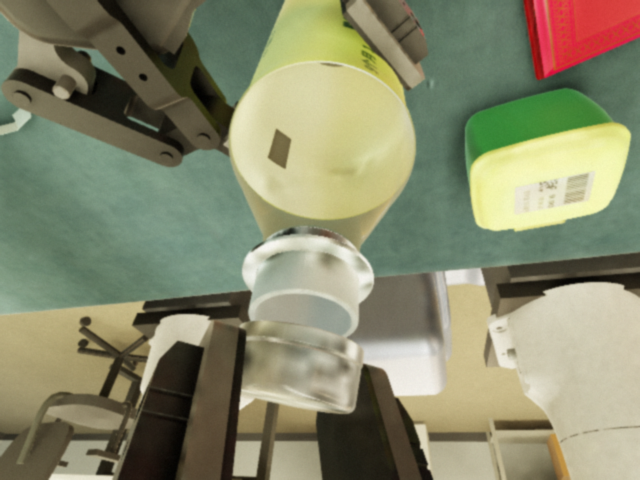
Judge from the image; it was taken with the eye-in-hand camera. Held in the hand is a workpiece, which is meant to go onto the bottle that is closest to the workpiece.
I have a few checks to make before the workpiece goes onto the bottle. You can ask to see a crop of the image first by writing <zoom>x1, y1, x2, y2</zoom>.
<zoom>210, 200, 440, 430</zoom>
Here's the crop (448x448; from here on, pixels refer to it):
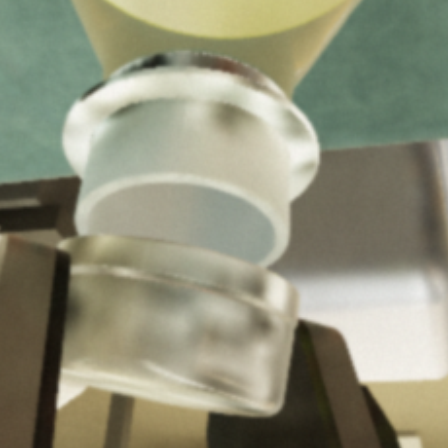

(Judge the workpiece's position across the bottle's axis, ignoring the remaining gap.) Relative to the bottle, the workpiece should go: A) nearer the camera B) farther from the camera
A

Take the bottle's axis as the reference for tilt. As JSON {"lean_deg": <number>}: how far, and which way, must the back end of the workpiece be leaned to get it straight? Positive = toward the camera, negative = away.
{"lean_deg": 12}

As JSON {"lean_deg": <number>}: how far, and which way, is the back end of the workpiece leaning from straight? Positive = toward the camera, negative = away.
{"lean_deg": -12}

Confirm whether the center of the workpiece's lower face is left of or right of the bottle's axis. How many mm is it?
0 mm

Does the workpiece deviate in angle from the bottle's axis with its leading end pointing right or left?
right

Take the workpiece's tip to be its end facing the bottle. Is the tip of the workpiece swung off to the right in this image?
Yes.

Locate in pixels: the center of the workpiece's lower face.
(177, 275)

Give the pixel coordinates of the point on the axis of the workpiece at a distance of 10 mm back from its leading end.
(158, 368)

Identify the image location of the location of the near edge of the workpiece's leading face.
(177, 241)

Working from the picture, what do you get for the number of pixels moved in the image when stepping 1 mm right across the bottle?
8.7

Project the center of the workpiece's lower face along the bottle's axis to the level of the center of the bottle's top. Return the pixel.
(180, 243)
